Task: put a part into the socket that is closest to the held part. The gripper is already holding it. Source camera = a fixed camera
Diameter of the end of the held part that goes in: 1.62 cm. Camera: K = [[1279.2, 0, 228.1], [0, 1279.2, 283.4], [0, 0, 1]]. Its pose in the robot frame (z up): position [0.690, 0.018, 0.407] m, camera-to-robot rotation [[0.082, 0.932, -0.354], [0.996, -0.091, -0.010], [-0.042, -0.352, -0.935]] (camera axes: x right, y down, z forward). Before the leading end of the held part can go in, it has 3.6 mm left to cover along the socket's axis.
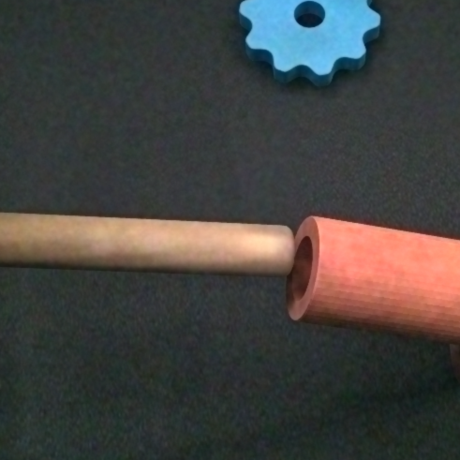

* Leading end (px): x=290, y=251
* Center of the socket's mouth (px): x=302, y=268
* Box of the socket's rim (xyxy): [292, 236, 312, 300]
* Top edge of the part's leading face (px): x=291, y=226
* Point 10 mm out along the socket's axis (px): x=270, y=263
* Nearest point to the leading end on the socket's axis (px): x=290, y=266
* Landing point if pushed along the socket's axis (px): x=301, y=253
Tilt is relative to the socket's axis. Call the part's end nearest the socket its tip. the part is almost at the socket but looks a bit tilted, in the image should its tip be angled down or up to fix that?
its tip should be angled down.
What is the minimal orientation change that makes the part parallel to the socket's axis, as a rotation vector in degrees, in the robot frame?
[-4, -1, -6]
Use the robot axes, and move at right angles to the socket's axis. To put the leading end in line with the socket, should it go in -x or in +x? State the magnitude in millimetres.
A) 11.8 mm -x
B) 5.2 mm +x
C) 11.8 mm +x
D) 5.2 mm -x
B
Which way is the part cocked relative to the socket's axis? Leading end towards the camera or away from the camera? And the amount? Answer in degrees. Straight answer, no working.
1° towards
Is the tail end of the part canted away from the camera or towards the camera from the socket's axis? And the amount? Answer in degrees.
1° away
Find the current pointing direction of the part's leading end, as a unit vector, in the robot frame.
[0.02, 0.97, -0.25]
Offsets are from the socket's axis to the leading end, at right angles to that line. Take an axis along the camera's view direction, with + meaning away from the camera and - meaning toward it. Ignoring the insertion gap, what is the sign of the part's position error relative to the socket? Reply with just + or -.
+
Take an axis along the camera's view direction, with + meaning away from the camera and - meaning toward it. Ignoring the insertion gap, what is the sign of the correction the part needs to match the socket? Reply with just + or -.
-
